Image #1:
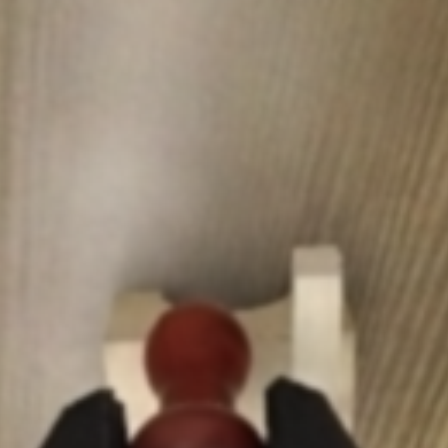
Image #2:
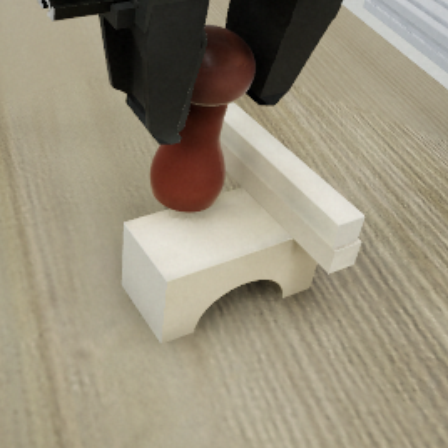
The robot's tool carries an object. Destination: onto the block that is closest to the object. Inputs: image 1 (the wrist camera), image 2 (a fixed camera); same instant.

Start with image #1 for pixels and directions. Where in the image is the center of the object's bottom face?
(197, 342)
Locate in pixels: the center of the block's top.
(198, 392)
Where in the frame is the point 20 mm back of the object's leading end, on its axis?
(197, 389)
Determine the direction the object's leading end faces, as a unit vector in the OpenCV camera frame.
[0.01, -0.56, 0.83]
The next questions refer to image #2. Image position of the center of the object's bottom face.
(184, 190)
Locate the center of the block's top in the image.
(205, 230)
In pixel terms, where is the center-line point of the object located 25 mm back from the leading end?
(195, 130)
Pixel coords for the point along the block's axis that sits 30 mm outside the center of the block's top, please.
(216, 153)
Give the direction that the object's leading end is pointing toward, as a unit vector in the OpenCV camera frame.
[-0.07, 0.74, 0.67]
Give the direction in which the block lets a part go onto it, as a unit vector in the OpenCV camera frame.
[-0.03, 0.78, 0.63]
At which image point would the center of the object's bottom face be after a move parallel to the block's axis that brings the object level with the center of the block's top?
(183, 201)
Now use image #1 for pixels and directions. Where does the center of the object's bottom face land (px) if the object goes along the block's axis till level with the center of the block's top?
(198, 333)
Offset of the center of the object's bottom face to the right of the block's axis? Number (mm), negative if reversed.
-0.7
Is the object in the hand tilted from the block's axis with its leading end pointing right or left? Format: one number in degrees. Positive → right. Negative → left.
-1
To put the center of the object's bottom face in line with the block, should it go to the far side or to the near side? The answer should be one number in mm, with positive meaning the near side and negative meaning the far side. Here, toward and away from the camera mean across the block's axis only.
-16.0
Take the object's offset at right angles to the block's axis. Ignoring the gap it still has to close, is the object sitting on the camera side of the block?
Yes
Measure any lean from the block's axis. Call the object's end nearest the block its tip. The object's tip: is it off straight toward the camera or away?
Toward, by 4°.
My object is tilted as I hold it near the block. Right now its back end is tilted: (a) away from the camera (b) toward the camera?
a
